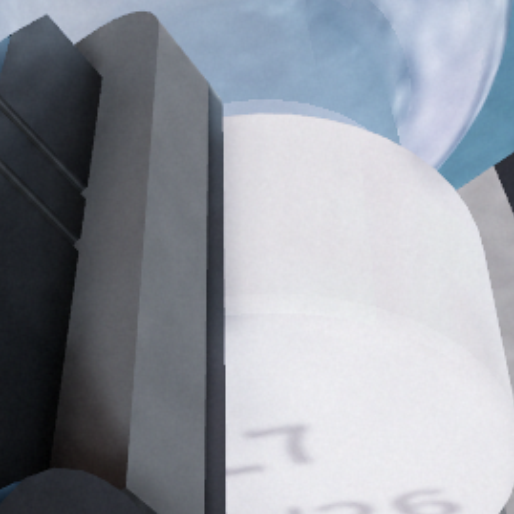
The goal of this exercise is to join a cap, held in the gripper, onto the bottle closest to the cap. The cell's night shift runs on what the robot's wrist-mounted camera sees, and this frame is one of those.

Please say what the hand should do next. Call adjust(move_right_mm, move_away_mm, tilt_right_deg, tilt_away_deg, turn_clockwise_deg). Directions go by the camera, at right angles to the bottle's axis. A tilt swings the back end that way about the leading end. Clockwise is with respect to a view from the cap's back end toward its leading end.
adjust(0.1, 1.8, 3, -1, 0)
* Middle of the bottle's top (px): [251, 241]
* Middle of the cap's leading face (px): [257, 295]
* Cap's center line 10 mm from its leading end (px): [263, 400]
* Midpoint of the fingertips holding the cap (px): [218, 348]
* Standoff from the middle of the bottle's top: 8.2 mm
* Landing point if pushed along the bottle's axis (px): [248, 224]
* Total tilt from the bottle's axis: 4°
